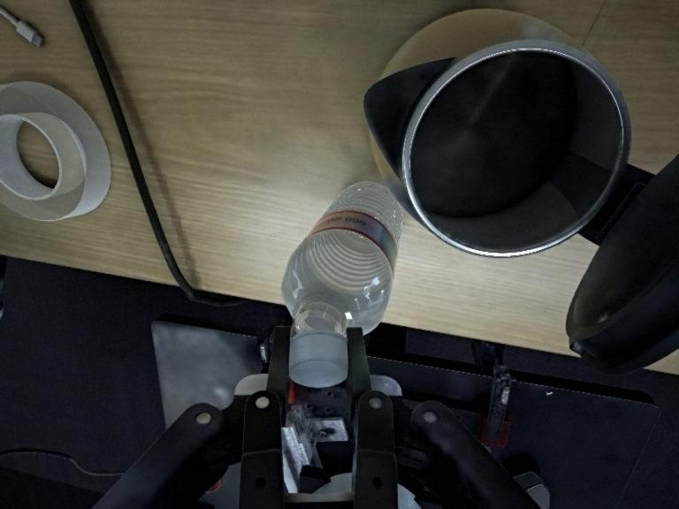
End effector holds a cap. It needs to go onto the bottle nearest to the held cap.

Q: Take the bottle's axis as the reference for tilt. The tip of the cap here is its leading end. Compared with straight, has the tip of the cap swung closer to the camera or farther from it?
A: closer
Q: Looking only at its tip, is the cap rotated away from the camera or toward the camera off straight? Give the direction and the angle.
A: Toward the camera, 17°
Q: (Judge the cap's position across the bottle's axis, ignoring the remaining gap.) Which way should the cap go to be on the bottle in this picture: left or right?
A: left
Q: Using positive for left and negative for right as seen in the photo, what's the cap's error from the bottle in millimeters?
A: -3.5 mm
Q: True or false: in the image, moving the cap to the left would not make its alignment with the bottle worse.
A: True
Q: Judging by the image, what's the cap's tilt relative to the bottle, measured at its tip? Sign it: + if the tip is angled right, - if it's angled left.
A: -18°
